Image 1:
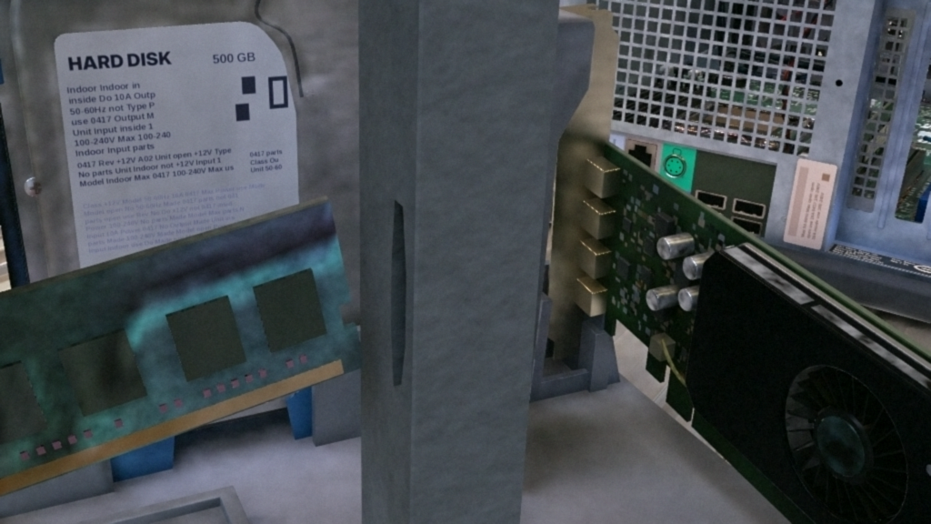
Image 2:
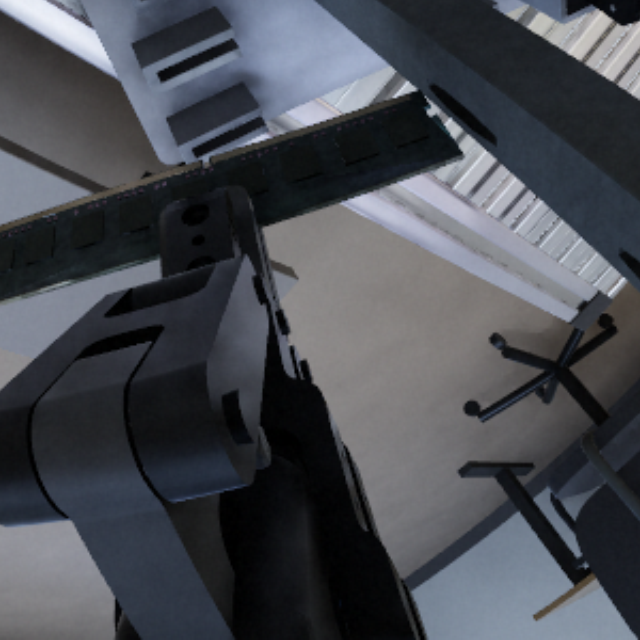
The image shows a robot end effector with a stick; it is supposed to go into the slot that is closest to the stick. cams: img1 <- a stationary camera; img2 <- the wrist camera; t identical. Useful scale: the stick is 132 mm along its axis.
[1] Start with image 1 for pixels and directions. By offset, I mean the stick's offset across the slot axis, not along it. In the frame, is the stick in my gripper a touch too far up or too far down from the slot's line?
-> up
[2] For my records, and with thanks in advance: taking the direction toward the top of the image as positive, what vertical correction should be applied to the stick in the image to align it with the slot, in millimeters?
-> -4.0 mm
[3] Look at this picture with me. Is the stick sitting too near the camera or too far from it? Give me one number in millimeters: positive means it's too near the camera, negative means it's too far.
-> -0.8 mm
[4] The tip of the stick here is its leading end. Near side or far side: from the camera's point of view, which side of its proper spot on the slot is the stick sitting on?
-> Far side
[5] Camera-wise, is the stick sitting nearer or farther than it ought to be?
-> farther
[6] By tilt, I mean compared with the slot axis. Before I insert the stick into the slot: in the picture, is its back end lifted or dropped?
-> Dropped
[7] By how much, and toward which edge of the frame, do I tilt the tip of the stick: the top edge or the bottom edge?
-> 8.7° toward the bottom edge
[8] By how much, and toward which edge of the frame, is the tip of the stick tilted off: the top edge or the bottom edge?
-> 8.7° toward the top edge
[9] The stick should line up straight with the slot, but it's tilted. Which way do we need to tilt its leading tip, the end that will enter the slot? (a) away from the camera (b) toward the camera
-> a
